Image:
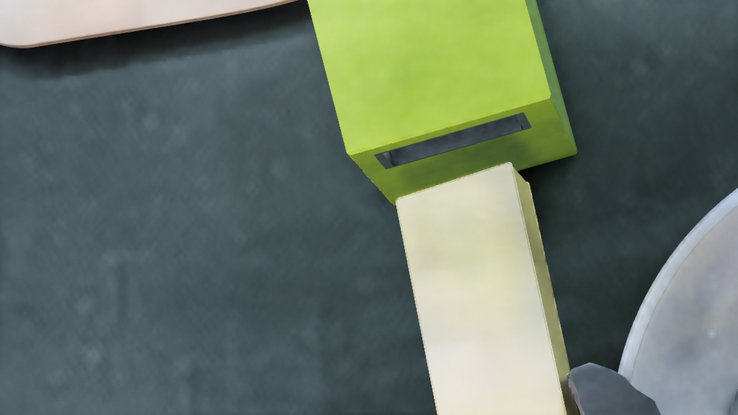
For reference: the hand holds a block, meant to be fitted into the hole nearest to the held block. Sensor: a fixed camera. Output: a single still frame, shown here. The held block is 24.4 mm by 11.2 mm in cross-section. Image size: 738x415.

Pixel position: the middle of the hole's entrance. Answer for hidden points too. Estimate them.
(453, 141)
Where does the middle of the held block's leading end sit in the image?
(462, 189)
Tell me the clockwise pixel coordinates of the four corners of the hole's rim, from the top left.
(382, 153), (515, 115), (523, 129), (393, 166)
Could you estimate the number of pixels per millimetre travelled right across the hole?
5.1
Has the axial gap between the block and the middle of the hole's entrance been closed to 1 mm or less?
no
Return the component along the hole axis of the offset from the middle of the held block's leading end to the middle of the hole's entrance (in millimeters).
10.6 mm
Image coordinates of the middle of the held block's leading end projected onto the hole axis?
(467, 192)
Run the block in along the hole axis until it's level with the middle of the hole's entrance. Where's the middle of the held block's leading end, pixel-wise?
(448, 138)
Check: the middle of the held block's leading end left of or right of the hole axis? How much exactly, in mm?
left, 0.9 mm
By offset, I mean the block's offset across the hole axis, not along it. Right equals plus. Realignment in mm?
0.9 mm
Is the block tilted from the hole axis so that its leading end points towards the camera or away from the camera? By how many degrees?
away, 13.2°
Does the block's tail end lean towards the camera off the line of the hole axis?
yes
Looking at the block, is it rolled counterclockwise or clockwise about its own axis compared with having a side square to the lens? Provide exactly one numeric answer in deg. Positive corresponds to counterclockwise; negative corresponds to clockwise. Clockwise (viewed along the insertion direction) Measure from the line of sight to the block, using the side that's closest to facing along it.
14.5
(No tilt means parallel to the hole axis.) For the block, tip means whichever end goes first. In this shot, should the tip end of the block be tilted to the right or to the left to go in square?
It should be tilted to the left.
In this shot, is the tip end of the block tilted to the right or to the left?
It's tilted to the right.
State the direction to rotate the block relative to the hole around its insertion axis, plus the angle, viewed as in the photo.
clockwise, 9.1°
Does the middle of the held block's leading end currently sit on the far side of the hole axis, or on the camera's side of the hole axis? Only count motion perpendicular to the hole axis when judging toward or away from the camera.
camera's side
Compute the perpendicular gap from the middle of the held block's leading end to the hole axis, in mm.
3.5 mm
